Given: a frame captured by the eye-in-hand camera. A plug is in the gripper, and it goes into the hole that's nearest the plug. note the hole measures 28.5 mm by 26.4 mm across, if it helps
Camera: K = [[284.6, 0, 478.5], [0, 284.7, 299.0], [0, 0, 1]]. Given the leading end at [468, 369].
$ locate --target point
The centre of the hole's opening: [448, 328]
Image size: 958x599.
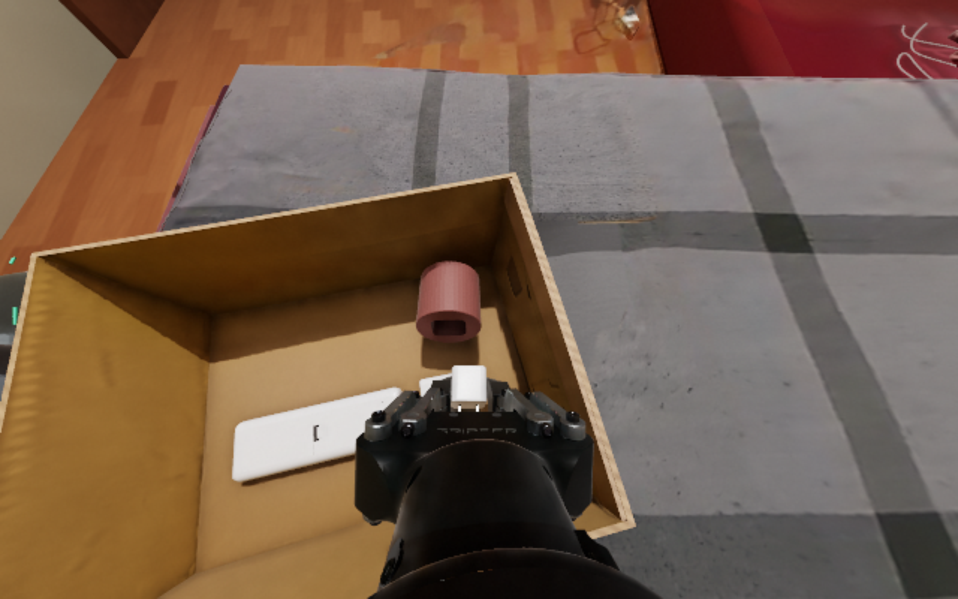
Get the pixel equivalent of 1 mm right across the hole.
1.2
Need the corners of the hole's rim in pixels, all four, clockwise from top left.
[429, 320], [465, 319], [466, 335], [433, 336]
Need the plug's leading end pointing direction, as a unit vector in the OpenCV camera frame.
[-0.01, -0.84, 0.55]
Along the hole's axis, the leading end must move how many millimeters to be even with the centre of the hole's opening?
32.2 mm
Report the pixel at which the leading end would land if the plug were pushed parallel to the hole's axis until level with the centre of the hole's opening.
[467, 334]
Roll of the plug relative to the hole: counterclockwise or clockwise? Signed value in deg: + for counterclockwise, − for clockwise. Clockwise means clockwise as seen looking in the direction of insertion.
-4
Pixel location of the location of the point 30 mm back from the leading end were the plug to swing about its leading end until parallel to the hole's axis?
[469, 408]
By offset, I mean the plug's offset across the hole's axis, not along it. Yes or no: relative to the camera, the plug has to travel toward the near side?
Yes
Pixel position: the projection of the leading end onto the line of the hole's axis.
[447, 364]
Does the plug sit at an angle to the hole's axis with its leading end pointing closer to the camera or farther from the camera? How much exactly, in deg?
Closer, 2 degrees
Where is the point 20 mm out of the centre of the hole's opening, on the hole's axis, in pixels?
[448, 350]
